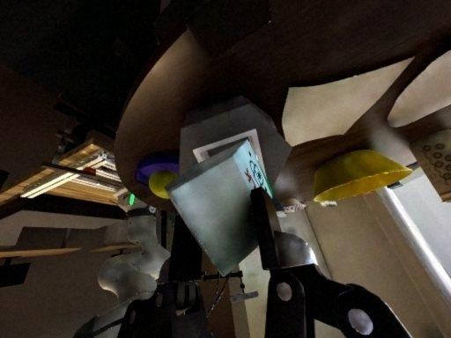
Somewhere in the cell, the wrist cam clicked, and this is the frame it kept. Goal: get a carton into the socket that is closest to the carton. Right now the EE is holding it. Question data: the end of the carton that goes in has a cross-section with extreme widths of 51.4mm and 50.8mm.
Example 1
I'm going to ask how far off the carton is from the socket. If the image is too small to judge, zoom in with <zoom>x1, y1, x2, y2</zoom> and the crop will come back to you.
<zoom>110, 70, 340, 300</zoom>
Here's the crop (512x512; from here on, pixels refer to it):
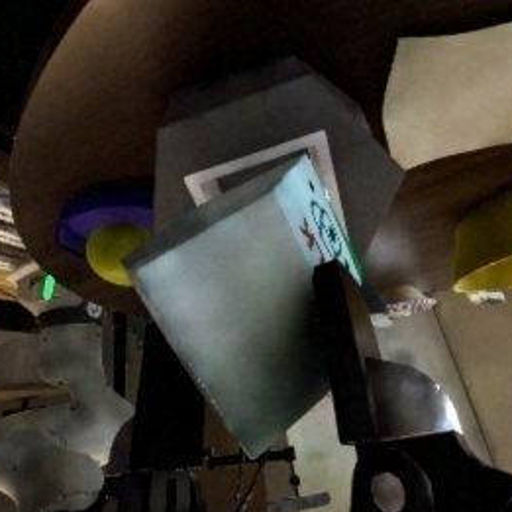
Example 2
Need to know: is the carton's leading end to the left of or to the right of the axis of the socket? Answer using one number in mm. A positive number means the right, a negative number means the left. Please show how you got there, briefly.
Leading end at (278, 235), socket at (273, 214)
Gap along the axis ≈ 17.4 mm
Pushed straight in, it lands at (273, 212)
Its miss has a component of 0.9 px to the right
Scale that way ≈ 2.22 px/mm
Offset = 0.9 / 2.22 = 0.4 mm
=> +0.4
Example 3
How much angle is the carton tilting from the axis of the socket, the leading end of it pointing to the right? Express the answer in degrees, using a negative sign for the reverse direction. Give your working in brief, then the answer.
Leading end at (278, 235)
50 mm back along its center line: (238, 303)
If it were straight, that would be at (300, 338)
The difference has a component of 52.0 px to the left
At about 3.52 px/mm, that's 52.0 / 3.52 = 14.8 mm
Its back end leans asin(14.8 / 50) = 17° that way, so its leading end points to the right
=> +17
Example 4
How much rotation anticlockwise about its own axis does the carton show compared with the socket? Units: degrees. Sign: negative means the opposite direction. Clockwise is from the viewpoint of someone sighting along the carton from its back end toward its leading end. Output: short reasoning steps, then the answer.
Across its leading end, its midline runs from (249, 179) to (305, 287)
Matched to the socket, that would run from (261, 175) to (294, 289)
So it's rolled about 12° anticlockwise
=> +12
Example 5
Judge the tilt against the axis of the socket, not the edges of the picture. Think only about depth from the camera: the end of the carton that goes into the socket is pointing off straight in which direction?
Away from the camera
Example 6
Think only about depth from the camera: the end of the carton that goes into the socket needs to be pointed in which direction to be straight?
Toward the camera
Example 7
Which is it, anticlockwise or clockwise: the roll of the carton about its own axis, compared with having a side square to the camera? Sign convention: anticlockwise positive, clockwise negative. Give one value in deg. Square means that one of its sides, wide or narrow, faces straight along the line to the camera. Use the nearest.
-35
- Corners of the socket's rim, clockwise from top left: (197, 184), (315, 144), (338, 240), (239, 270)
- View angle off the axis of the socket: 34°
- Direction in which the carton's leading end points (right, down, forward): [0.28, -0.34, 0.90]
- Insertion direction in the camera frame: [-0.08, -0.56, 0.83]
